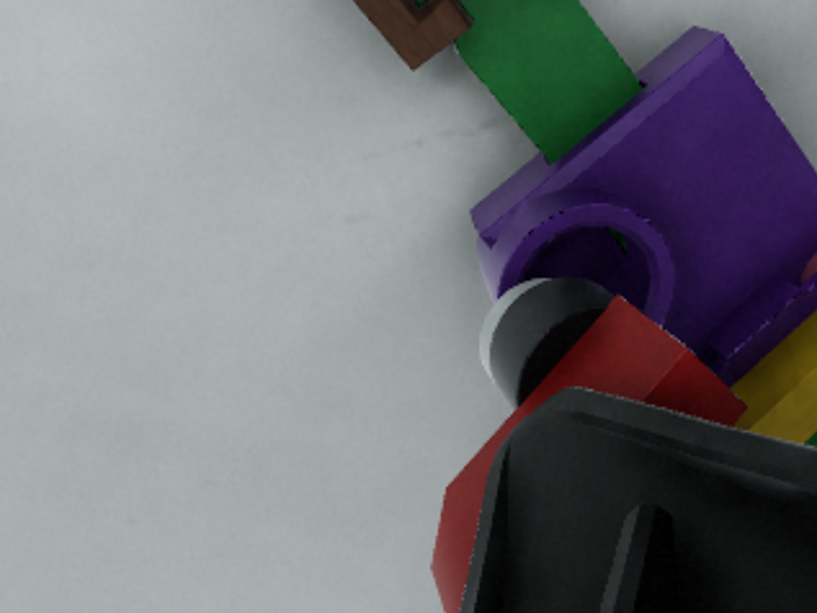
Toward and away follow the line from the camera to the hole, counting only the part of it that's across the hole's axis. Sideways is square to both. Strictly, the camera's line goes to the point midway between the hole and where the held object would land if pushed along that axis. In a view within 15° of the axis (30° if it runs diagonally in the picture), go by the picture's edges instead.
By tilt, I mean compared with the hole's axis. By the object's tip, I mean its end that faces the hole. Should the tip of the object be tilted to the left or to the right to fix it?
The tip should be tilted to the right.

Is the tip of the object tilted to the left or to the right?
The tip is tilted to the left.

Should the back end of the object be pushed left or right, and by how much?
Left, 8°

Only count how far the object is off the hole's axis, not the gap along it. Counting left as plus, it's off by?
12.0 mm

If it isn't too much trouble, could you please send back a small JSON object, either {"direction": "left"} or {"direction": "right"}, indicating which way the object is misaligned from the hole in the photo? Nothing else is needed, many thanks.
{"direction": "left"}

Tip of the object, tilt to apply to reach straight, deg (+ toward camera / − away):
2°
